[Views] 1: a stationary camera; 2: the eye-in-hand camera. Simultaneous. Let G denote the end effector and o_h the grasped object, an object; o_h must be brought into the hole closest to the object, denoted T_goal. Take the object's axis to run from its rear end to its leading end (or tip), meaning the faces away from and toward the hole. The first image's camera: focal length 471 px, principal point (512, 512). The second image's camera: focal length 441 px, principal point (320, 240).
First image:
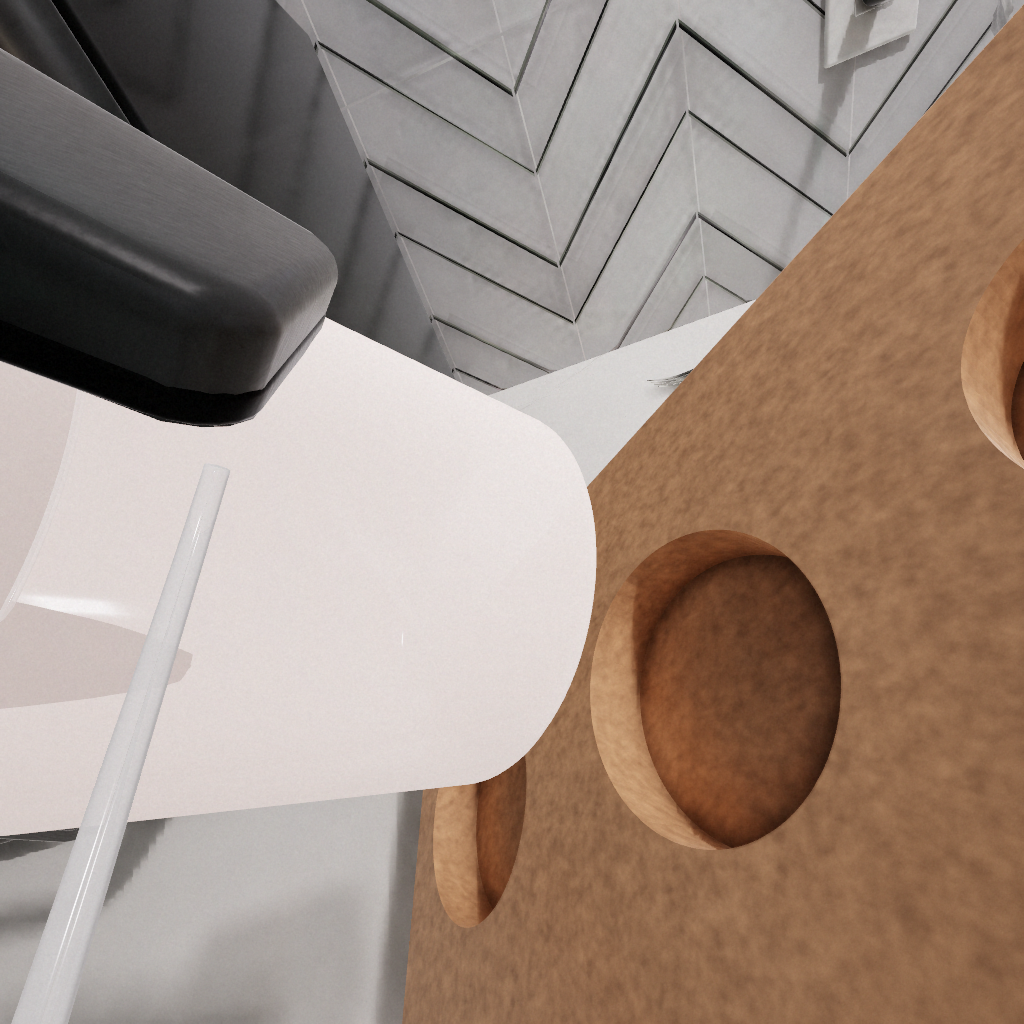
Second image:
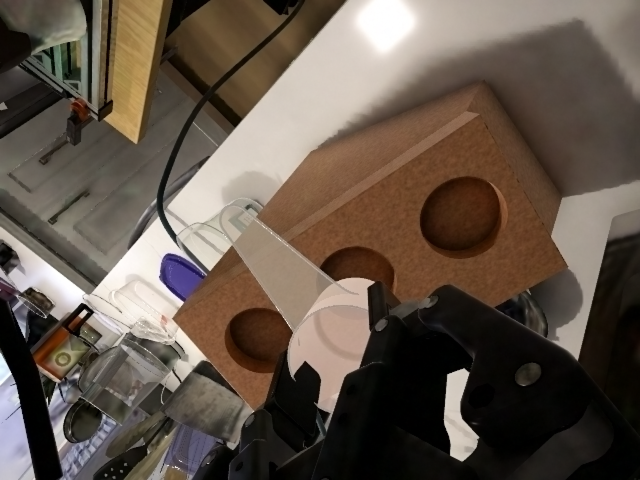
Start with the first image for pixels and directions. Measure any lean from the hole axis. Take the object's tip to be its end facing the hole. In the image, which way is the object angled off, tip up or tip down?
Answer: Tip up

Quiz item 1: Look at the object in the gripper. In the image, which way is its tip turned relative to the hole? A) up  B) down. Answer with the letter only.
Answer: A

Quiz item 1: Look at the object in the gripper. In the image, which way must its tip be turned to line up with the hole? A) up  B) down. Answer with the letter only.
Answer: B

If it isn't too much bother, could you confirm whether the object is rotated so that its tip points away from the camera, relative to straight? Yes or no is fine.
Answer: Yes

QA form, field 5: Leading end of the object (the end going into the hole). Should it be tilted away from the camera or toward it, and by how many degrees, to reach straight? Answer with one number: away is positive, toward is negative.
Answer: -8°

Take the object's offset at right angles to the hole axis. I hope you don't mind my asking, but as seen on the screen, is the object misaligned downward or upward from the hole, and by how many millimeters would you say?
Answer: Upward, 2.2 mm

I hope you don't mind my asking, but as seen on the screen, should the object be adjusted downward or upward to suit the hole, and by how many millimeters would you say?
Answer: Downward, 2.2 mm

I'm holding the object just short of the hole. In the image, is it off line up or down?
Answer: up
